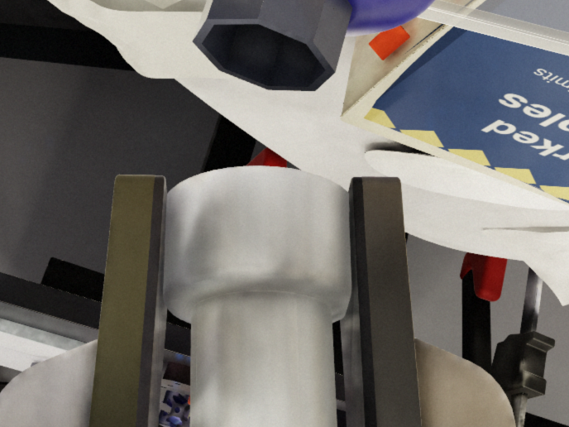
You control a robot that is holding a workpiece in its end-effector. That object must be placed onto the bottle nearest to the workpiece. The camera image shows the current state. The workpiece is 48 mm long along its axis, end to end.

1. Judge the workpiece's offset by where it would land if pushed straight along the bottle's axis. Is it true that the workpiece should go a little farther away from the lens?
No
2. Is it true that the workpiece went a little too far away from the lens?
Yes
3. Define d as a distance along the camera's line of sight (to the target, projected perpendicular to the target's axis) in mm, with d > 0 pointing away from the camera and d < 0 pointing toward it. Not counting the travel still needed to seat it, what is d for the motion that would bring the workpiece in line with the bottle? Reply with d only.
-2
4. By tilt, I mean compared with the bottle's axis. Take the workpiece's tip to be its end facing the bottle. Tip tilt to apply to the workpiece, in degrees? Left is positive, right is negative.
-14°
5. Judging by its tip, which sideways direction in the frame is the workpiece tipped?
Left
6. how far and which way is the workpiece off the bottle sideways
6 mm right
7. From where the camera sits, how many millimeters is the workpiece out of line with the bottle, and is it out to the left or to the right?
6 mm, to the right
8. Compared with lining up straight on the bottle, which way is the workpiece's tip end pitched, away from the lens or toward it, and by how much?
Away from the lens, 8°
